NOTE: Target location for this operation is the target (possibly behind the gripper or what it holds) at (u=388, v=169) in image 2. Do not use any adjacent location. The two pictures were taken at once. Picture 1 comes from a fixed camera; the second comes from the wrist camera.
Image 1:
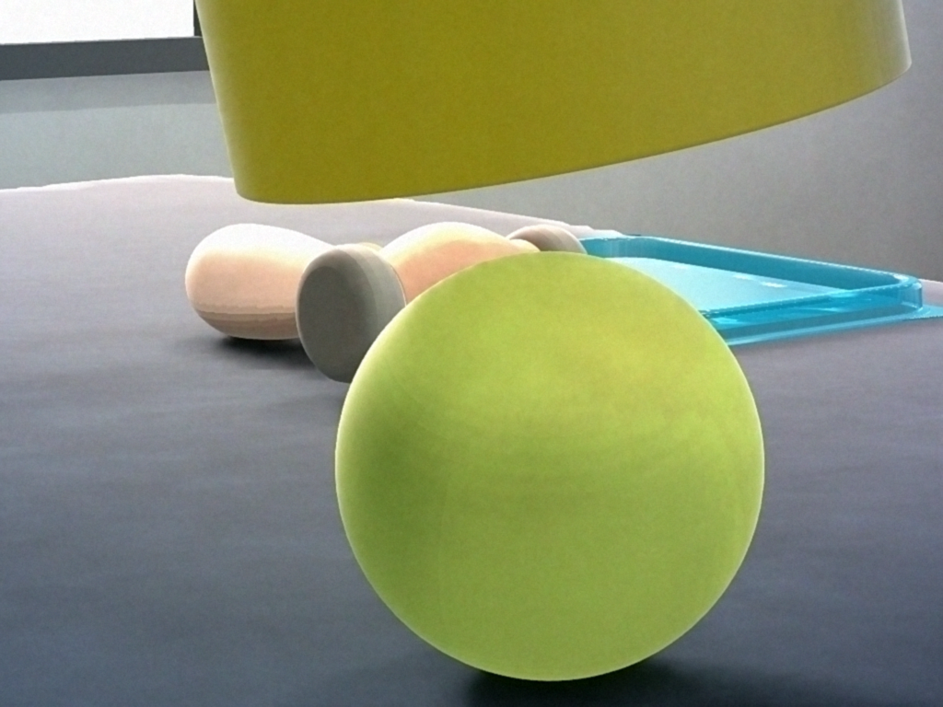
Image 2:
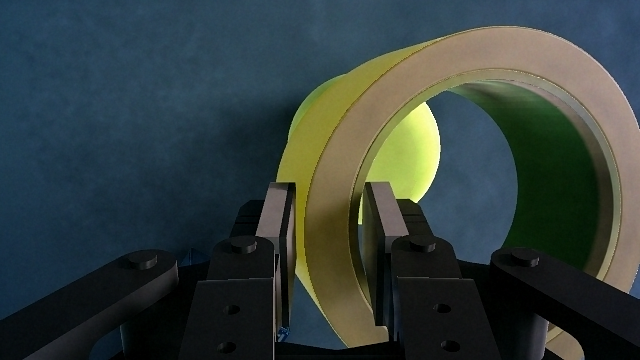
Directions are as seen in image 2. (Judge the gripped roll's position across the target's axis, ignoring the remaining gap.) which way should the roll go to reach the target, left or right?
left
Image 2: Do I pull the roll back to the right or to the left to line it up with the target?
left
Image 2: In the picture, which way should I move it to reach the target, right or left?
left
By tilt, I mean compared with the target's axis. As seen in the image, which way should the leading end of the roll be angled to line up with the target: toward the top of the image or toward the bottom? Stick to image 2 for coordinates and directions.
top
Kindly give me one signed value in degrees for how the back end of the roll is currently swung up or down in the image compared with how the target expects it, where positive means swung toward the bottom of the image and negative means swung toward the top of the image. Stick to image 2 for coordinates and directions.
-11°
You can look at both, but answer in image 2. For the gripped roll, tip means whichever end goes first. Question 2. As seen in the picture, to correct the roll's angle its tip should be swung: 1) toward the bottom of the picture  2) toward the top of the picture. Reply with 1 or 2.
2
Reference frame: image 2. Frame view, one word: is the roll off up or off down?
down
